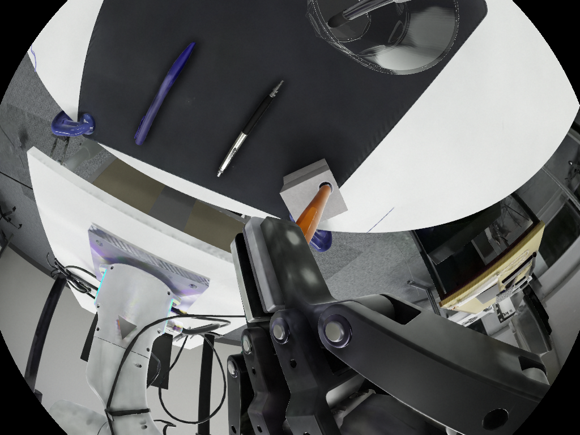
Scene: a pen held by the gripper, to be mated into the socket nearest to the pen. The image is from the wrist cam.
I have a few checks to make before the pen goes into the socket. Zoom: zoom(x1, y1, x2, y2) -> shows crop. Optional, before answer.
zoom(270, 130, 370, 230)
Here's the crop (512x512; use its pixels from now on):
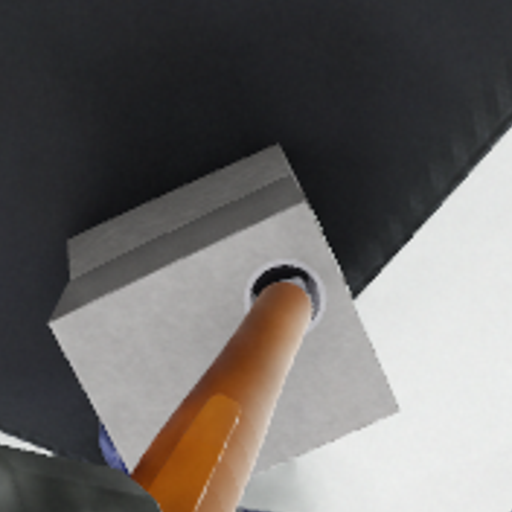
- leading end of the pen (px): [297, 283]
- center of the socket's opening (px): [285, 299]
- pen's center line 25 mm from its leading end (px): [278, 319]
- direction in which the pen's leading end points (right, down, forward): [0.30, -0.38, 0.88]
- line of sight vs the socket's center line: 14.4 deg

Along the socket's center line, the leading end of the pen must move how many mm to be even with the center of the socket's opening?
Hard to tell when looking along the axis: about 0 to 14 mm. A look from the side would help.
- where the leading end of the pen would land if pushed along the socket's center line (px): [297, 281]
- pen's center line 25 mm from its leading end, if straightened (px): [309, 318]

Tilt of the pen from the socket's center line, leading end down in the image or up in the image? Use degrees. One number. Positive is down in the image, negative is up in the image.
-1.4

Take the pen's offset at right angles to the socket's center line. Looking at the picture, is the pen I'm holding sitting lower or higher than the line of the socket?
higher

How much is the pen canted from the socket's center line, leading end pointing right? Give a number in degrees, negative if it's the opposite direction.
12.0

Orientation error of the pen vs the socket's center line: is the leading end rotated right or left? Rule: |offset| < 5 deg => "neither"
right
